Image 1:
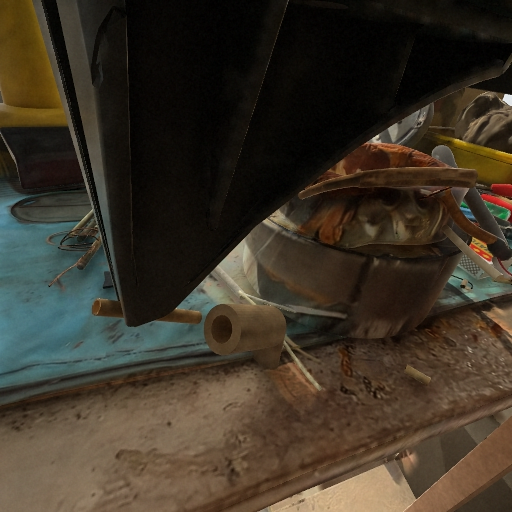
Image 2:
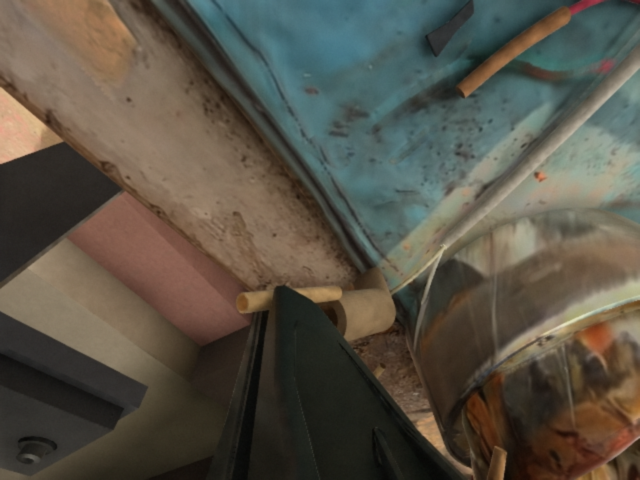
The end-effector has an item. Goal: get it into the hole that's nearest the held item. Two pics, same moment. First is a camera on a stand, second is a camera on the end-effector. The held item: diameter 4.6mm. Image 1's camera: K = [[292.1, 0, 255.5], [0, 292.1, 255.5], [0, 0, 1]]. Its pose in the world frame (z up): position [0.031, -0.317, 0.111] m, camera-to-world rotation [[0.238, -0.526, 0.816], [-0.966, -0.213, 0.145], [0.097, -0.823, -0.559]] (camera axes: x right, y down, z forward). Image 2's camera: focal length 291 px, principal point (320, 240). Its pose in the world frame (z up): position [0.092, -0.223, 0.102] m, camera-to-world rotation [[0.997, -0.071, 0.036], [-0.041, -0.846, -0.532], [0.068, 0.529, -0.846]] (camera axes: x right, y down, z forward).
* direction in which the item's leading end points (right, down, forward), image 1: [0.58, 0.24, 0.77]
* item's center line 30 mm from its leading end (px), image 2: (263, 300)
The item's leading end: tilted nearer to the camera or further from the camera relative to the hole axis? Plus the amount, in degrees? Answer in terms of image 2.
further, 5°
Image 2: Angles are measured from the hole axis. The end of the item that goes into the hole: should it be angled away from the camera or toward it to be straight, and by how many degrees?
Toward the camera, 5°
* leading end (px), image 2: (336, 292)
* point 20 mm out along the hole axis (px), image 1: (174, 332)
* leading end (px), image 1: (197, 317)
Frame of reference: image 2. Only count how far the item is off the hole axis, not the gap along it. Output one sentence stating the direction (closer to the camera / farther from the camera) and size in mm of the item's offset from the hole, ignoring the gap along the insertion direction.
The item is 7.2 mm closer to the camera.
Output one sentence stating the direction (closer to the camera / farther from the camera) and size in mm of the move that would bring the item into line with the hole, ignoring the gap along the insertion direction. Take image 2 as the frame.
Move it 7.2 mm farther from the camera.
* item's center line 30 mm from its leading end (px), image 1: (117, 309)
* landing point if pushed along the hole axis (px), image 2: (339, 292)
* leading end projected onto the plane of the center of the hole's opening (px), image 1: (200, 317)
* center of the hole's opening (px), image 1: (221, 329)
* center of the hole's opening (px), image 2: (326, 319)
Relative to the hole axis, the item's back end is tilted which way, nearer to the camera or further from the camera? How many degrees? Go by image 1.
further, 1°
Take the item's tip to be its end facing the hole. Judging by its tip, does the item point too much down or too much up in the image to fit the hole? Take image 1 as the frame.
down
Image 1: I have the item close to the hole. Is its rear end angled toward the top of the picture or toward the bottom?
Top
